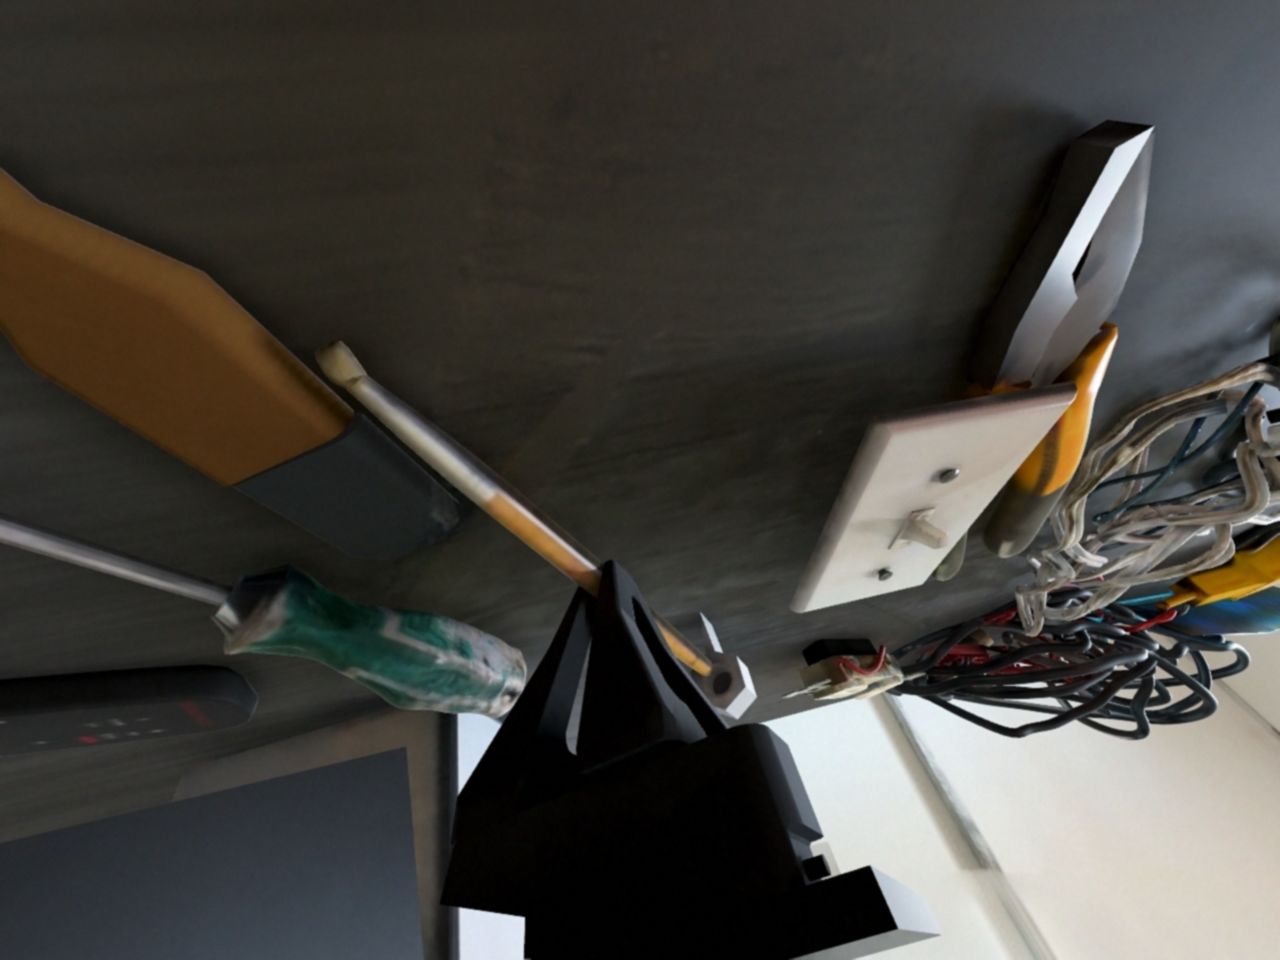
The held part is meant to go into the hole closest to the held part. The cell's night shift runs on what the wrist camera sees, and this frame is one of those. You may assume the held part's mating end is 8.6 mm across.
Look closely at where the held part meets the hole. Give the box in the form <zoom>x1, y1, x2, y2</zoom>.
<zoom>670, 620, 770, 720</zoom>
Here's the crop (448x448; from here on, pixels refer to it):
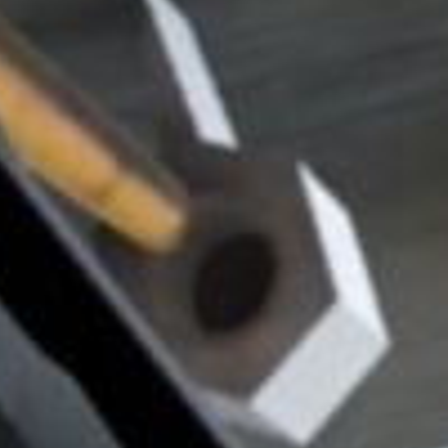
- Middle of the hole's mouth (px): (211, 262)
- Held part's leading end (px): (167, 220)
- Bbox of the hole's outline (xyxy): [147, 193, 276, 334]
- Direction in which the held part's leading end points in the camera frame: [0.50, 0.60, 0.62]
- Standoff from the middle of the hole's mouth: 1.9 mm
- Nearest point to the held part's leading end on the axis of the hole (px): (206, 258)
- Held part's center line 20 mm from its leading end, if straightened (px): (108, 169)
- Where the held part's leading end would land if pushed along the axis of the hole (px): (172, 225)
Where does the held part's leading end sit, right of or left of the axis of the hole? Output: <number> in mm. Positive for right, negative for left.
-4.0
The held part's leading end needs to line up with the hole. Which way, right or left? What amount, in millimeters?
4.0 mm right
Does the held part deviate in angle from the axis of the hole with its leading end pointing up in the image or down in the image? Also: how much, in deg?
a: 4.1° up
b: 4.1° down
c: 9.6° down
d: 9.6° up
b
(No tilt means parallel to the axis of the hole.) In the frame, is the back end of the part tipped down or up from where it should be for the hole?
up
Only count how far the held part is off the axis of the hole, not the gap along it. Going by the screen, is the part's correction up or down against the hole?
The correction is down on the screen.
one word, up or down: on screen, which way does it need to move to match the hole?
down
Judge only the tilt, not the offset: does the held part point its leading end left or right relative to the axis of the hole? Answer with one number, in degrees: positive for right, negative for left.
5.4
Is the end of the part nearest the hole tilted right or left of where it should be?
right
